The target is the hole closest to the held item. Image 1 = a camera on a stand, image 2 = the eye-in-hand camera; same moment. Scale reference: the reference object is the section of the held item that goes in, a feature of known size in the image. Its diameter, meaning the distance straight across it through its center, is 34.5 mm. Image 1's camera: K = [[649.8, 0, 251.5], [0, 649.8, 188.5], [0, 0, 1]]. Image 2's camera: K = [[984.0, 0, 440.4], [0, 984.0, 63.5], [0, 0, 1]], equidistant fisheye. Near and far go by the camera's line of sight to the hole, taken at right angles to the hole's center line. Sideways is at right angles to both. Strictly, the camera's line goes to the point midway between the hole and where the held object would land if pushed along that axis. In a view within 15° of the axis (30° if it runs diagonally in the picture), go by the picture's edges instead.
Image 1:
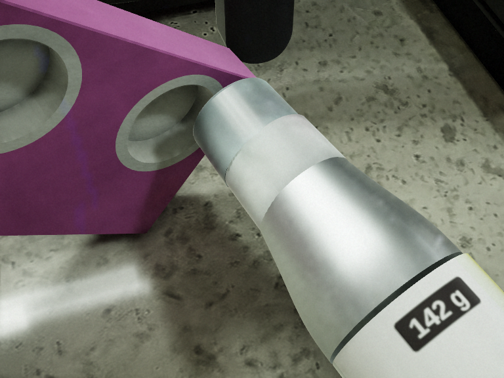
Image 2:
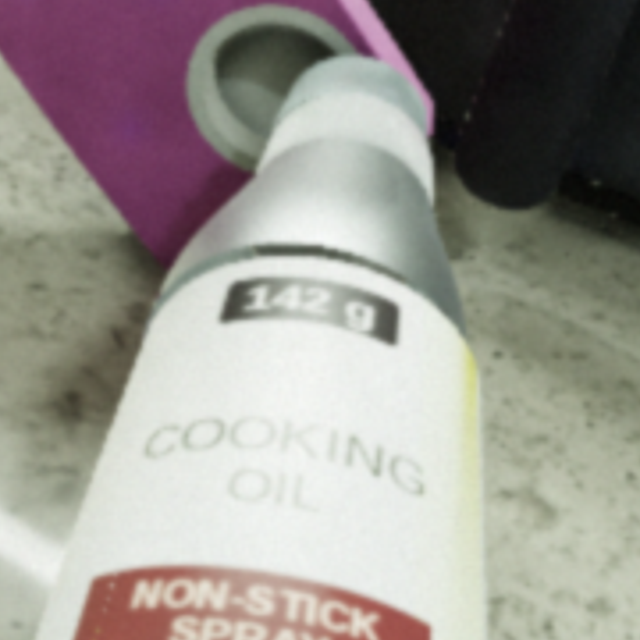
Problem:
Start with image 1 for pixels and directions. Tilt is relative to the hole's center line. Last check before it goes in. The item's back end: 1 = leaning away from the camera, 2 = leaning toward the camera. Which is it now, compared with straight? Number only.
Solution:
1
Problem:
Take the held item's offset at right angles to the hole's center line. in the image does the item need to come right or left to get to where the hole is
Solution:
left
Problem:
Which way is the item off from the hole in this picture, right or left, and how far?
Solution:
Right, 19.1 mm
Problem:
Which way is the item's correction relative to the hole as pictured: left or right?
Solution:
Left
